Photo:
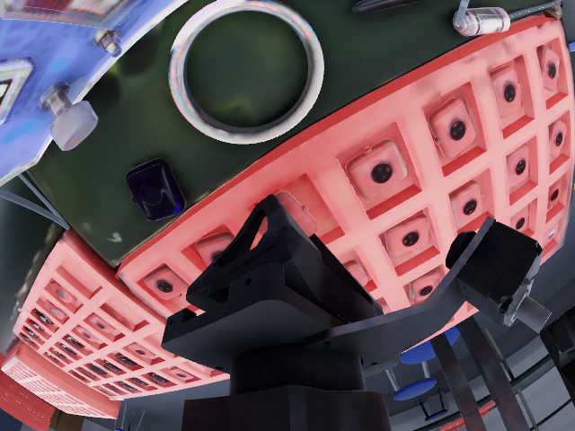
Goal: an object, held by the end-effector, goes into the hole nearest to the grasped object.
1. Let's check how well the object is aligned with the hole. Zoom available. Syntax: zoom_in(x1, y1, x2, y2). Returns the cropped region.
zoom_in(150, 60, 390, 300)
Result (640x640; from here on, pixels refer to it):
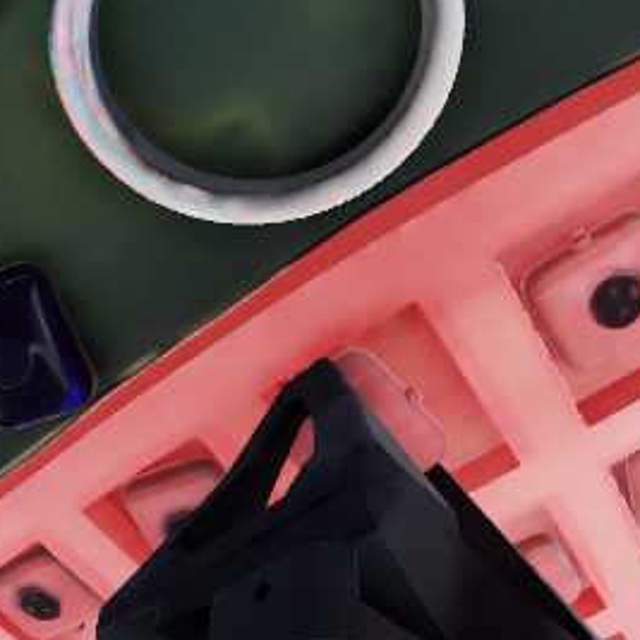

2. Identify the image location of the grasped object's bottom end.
[355, 426]

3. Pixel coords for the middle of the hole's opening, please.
[396, 432]

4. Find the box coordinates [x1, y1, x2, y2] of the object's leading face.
[253, 335, 452, 503]

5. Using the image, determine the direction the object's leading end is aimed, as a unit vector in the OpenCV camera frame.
[-0.13, -0.56, 0.82]

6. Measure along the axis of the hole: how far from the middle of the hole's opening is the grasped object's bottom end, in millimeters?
4 mm

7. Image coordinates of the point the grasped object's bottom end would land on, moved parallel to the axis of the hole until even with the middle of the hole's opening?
[355, 418]

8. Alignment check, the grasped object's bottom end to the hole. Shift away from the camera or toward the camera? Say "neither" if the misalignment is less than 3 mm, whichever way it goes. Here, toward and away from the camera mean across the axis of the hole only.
away

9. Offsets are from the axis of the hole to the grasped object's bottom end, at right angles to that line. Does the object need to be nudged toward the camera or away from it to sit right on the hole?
Away from it

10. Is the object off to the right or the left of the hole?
It's off to the left.

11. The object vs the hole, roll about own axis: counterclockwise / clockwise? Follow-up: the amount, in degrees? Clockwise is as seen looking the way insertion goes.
counterclockwise, 7°

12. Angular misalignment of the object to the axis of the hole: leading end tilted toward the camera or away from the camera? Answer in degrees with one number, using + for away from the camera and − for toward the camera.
-3

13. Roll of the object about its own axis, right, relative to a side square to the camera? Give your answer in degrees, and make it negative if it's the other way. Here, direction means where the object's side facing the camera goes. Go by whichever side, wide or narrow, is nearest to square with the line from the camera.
-30

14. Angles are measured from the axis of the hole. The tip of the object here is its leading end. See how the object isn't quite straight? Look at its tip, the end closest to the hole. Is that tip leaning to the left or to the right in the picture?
Left
